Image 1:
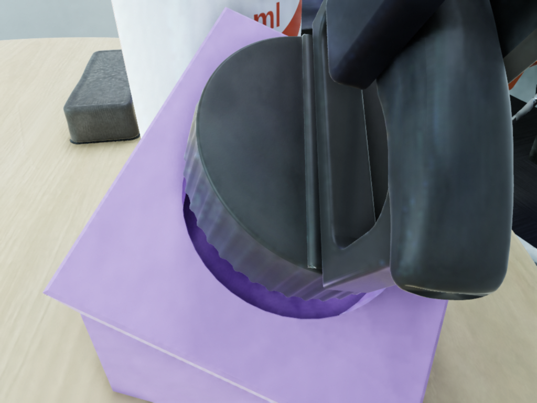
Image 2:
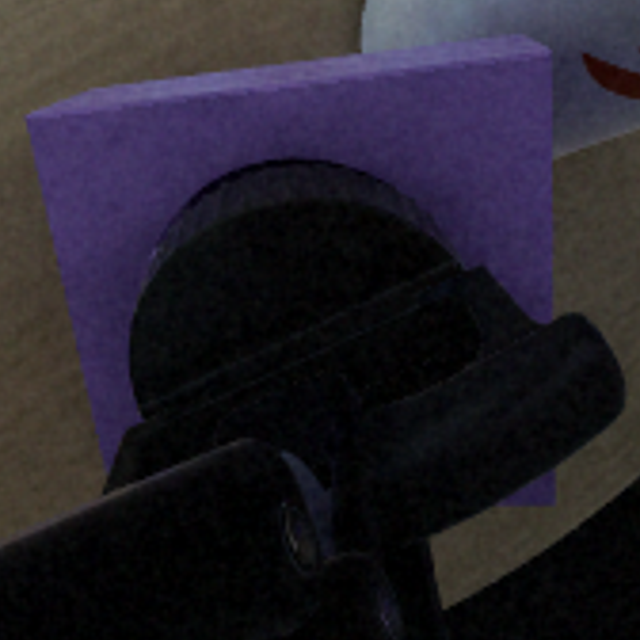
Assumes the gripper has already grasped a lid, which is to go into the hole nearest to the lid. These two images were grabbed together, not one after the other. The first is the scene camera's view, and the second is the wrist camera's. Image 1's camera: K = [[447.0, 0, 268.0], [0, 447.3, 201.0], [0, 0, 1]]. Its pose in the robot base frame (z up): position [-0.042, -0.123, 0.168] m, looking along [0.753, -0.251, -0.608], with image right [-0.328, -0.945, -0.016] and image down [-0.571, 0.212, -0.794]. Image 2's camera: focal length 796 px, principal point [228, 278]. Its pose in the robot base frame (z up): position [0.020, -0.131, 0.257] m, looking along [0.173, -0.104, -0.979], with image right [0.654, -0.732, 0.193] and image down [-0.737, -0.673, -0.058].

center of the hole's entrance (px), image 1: [303, 196]
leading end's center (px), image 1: [304, 181]
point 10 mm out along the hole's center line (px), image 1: [311, 183]
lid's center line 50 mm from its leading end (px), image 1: [403, 58]
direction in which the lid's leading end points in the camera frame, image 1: [-0.30, 0.42, 0.86]
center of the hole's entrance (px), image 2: [298, 315]
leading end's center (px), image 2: [302, 318]
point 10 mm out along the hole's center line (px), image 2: [292, 334]
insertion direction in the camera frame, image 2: [0.20, -0.36, 0.91]
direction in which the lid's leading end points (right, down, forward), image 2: [0.05, -0.43, 0.90]
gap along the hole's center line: 5.8 mm
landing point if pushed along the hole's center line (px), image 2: [305, 307]
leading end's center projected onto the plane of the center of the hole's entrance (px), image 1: [299, 189]

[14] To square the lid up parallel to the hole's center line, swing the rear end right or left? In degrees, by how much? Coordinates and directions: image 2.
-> left, 9 deg

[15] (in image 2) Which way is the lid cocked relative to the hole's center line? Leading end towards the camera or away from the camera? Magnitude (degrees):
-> towards, 2 deg

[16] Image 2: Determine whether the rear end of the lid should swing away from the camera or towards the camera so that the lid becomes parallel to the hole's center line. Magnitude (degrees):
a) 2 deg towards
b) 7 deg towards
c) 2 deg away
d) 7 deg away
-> a

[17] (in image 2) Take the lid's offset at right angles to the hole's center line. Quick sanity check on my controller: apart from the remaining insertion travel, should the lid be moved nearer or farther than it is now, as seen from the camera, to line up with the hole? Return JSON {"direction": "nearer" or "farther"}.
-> {"direction": "farther"}

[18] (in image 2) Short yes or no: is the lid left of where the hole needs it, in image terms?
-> No

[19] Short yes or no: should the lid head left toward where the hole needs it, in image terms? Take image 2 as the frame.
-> Yes
